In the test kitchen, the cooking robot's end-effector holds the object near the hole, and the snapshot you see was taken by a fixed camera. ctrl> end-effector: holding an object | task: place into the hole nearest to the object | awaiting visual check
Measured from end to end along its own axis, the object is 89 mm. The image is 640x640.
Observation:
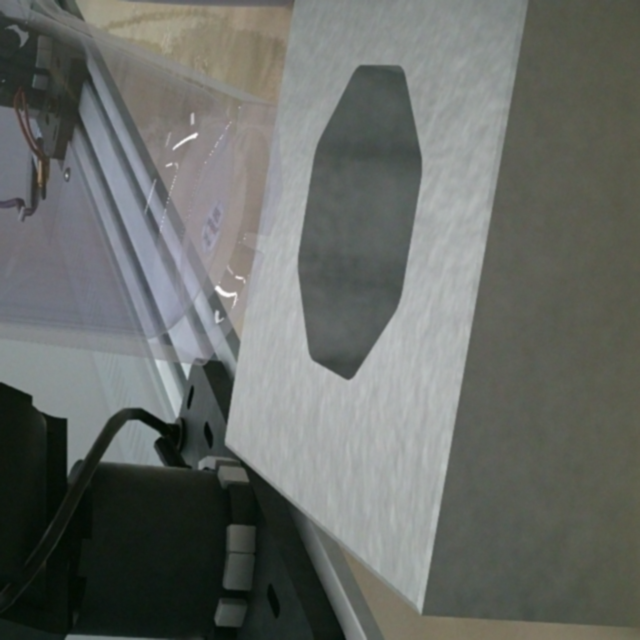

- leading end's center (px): x=225, y=230
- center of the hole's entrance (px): x=354, y=219
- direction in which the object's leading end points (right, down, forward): [0.89, 0.23, 0.39]
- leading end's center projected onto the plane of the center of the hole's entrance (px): x=351, y=248
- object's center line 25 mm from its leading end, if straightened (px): x=117, y=215
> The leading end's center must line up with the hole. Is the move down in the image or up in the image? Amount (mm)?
7 mm up
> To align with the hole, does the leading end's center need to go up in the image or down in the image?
up
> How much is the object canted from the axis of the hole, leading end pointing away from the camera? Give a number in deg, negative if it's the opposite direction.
3
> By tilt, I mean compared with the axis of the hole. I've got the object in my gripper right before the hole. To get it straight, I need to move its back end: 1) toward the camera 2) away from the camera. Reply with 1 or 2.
2
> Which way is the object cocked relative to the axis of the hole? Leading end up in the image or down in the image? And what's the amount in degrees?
7 degrees down
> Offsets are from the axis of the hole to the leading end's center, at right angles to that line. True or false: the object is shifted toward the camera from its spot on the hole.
True
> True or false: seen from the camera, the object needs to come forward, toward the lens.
False
